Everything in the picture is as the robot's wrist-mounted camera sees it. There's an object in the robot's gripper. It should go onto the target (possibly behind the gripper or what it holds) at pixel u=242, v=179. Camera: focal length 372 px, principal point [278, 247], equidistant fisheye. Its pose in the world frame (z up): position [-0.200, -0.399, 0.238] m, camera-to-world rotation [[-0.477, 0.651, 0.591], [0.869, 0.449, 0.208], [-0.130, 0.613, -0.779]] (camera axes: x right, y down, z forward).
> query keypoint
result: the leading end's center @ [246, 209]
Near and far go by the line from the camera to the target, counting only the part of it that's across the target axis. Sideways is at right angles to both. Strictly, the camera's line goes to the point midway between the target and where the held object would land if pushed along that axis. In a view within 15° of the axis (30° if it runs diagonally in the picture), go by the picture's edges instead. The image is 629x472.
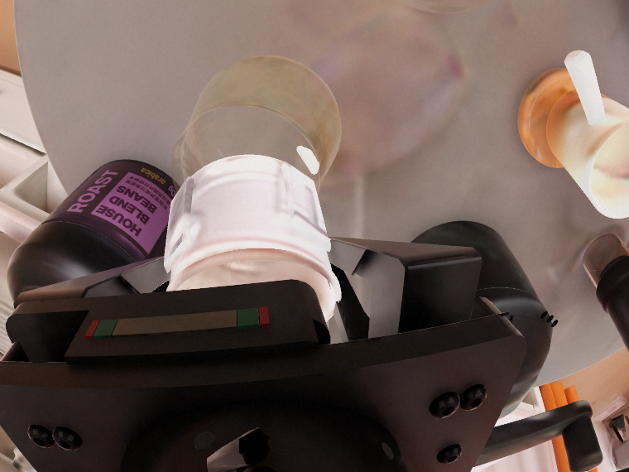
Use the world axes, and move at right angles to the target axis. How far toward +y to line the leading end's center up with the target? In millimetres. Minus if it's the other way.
-7.8
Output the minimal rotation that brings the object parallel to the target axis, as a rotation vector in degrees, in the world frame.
[18, -5, 0]
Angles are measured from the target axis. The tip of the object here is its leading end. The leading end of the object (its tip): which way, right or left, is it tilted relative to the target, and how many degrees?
Left, 17°
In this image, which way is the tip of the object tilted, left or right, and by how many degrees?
Left, 17 degrees
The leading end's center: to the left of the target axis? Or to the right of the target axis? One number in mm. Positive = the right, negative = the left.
6.9
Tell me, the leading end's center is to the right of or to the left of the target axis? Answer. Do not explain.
right
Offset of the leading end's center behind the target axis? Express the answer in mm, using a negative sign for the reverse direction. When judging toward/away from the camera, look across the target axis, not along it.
7.9
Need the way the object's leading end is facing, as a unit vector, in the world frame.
[-0.08, -0.30, -0.95]
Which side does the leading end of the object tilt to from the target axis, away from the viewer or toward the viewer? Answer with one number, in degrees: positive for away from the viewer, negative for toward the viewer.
-7
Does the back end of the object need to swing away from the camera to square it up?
No
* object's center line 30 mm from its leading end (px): [250, 261]
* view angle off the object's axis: 45°
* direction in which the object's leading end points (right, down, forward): [-0.10, -0.77, 0.63]
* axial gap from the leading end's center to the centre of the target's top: 10.1 mm
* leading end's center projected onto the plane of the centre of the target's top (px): [250, 198]
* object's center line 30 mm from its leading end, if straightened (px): [231, 249]
